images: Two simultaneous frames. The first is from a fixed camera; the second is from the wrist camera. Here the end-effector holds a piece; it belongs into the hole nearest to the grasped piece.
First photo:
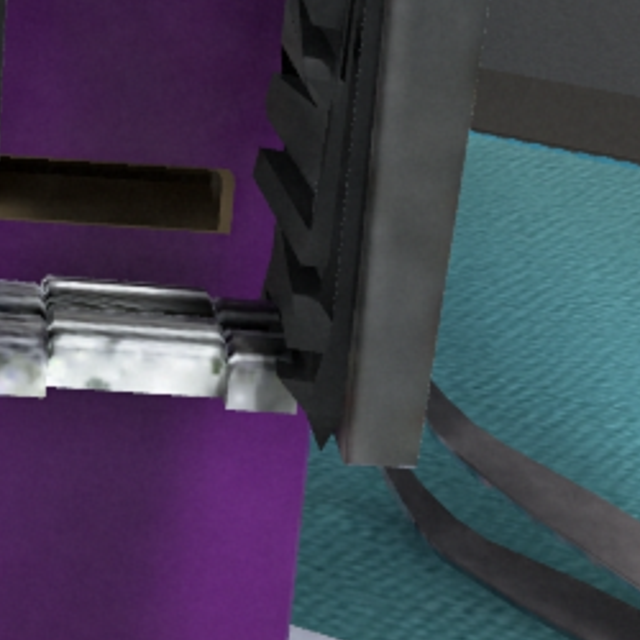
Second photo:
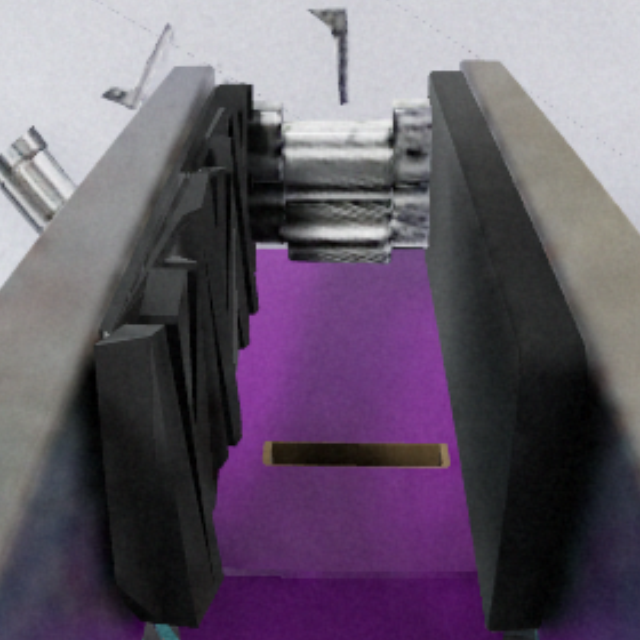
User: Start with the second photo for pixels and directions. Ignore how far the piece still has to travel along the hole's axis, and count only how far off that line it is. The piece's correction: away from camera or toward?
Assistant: Away from the camera.
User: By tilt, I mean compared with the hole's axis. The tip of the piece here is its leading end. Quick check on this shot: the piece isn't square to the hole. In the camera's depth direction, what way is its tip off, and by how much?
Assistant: Away from the camera, 6°
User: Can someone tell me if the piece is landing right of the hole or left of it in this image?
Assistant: It's landing left of it.
